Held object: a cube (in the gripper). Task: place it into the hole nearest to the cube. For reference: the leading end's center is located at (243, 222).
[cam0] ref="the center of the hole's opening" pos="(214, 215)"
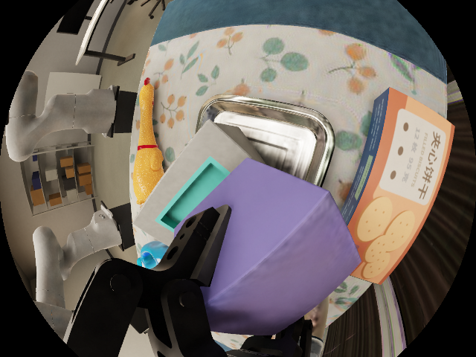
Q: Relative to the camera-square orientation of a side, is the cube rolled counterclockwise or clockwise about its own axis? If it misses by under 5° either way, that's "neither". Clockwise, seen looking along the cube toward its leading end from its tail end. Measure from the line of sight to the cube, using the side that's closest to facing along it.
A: Counterclockwise
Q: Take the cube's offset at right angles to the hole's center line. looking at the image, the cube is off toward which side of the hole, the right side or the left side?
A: the right side
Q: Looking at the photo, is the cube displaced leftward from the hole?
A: No
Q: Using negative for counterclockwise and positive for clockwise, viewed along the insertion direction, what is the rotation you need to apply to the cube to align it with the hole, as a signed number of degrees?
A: -4°
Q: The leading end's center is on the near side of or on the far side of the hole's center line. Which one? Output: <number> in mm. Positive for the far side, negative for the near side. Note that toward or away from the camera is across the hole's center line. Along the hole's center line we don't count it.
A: -5
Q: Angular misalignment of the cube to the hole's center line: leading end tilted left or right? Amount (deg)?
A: Left, 4°
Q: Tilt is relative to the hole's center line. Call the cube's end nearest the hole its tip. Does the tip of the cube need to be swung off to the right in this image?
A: Yes.
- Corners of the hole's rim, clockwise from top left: (207, 160), (266, 207), (220, 254), (160, 220)
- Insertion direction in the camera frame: [-0.24, -0.30, 0.93]
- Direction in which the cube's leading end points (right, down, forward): [-0.30, -0.25, 0.92]
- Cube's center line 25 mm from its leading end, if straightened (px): (254, 243)
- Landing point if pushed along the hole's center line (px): (234, 204)
